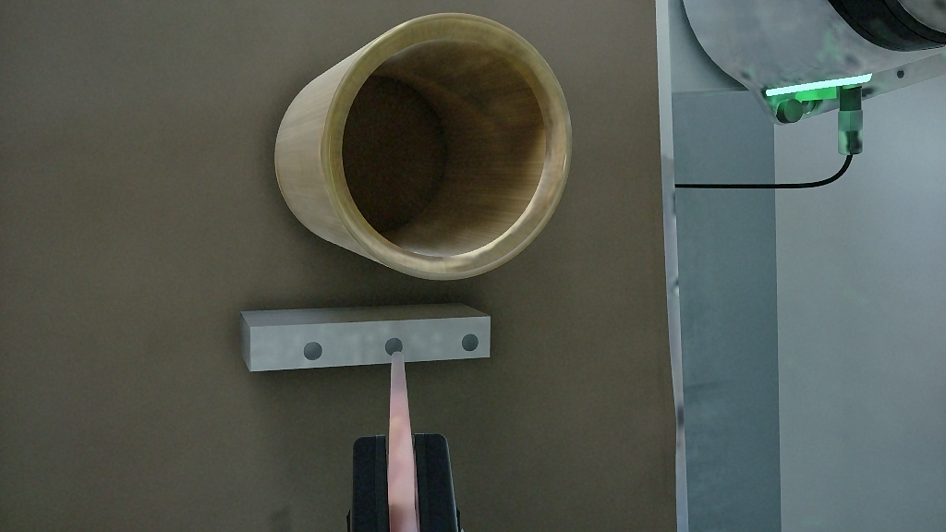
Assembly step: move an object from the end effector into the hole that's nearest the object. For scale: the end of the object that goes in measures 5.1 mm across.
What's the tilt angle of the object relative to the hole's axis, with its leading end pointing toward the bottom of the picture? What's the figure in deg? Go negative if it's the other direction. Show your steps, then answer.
Leading end at (397, 356)
50 mm back along its center line: (398, 381)
If it were straight, that would be at (432, 382)
The difference has a component of 2.8 px toward the top of the picture
At about 2.76 px/mm, that's 2.8 / 2.76 = 1.0 mm
Its rear end leans asin(1.0 / 50) = 1° that way, so its leading end points toward the bottom of the picture
So: 1
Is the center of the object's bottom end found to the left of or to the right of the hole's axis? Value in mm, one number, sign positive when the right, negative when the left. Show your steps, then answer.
Leading end at (397, 356), hole at (393, 346)
Gap along the axis ≈ 2.9 mm
Pushed straight in, it lands at (395, 355)
Its miss has a component of 1.8 px to the right
Scale that way ≈ 2.36 px/mm
Offset = 1.8 / 2.36 = 0.8 mm
So: 0.8
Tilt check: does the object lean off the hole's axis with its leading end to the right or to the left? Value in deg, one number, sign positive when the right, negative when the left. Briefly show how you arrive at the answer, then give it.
Leading end at (397, 356)
50 mm back along its center line: (398, 381)
If it were straight, that would be at (432, 382)
The difference has a component of 32.8 px to the left
At about 2.72 px/mm, that's 32.8 / 2.72 = 12.1 mm
Its rear end leans asin(12.1 / 50) = 14° that way, so its leading end points to the right
So: 14
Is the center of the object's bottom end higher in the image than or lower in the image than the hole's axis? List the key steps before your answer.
Leading end at (397, 356), hole at (393, 346)
Gap along the axis ≈ 2.9 mm
Pushed straight in, it lands at (395, 355)
Its miss has a component of 8.4 px toward the bottom of the picture
Scale that way ≈ 2.39 px/mm
Offset = 8.4 / 2.39 = 3.5 mm
So: Lower
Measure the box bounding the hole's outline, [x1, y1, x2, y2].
[384, 337, 402, 355]
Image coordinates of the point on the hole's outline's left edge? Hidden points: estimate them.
(384, 347)
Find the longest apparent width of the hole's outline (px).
18
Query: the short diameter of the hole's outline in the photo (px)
17
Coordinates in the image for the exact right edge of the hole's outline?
(402, 346)
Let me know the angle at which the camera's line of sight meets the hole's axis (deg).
18
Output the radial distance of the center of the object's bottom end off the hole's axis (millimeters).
3.6
